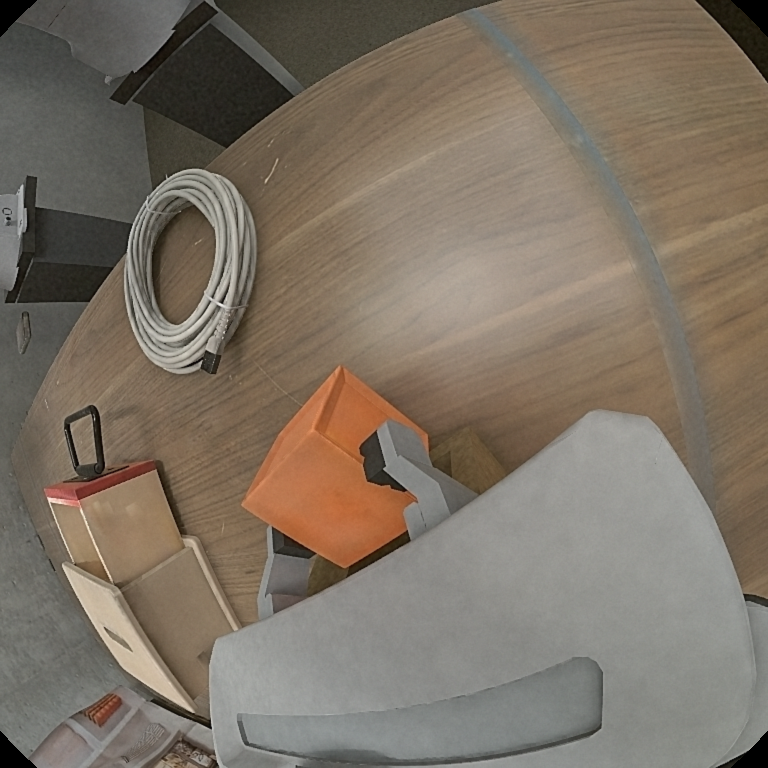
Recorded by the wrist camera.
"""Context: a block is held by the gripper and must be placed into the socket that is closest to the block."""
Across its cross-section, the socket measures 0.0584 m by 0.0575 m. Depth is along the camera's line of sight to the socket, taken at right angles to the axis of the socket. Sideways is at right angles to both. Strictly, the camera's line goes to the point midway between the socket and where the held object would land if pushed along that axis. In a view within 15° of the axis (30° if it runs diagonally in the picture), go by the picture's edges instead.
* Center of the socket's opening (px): (401, 513)
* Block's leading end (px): (388, 501)
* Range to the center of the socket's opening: 17.2 cm
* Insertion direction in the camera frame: [0.65, 0.73, 0.19]
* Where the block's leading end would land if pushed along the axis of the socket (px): (403, 515)
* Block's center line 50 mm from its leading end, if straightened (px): (310, 423)
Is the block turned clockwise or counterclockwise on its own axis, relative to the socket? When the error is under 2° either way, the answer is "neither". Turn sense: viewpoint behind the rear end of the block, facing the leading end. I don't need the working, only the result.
neither
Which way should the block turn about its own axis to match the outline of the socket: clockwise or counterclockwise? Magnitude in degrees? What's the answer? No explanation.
Counterclockwise, 1.2°
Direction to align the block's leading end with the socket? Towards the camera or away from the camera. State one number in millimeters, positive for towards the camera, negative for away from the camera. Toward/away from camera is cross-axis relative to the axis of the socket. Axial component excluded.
-2
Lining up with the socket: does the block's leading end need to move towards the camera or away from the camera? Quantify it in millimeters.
Away, 2 mm
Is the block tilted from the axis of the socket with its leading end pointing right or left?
Right
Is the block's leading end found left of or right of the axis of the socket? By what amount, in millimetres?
0 mm
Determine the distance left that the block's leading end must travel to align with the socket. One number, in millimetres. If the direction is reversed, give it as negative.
0
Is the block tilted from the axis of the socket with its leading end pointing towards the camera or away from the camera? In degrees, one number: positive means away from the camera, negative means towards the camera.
0.9
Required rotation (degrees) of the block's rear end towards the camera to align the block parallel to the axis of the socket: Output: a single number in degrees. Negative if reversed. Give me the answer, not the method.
-0.9
